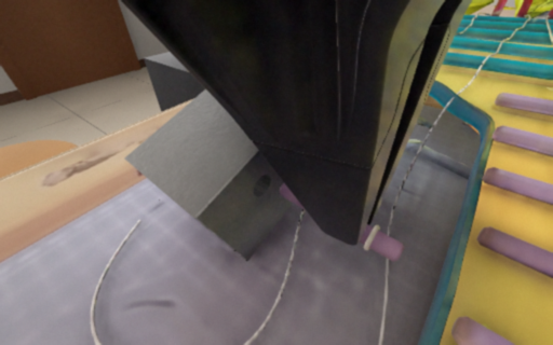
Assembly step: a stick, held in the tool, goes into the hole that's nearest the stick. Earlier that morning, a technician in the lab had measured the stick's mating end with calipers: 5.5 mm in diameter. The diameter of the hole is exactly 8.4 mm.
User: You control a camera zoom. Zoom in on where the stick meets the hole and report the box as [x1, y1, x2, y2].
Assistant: [220, 120, 330, 230]
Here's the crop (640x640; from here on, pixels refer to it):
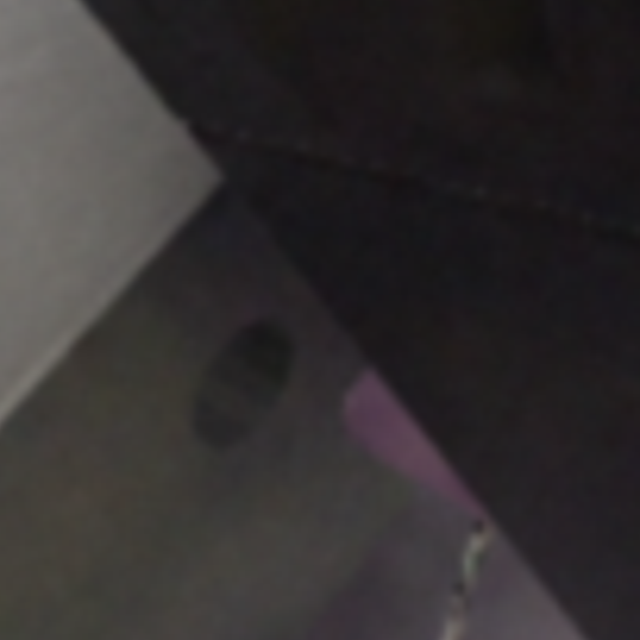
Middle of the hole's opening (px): (244, 384)
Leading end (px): (364, 396)
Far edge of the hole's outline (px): (275, 401)
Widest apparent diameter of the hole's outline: 149 px
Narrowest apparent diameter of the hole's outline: 74 px
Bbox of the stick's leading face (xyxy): [335, 355, 392, 437]
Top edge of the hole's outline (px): (282, 320)
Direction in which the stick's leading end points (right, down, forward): [-0.77, -0.41, 0.49]
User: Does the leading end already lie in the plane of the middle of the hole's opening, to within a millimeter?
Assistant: No
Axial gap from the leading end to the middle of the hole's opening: 4.1 mm
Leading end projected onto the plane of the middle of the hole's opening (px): (312, 366)
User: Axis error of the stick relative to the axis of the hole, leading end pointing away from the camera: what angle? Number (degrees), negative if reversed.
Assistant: 1
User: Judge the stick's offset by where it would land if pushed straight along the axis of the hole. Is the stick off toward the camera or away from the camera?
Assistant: away from the camera
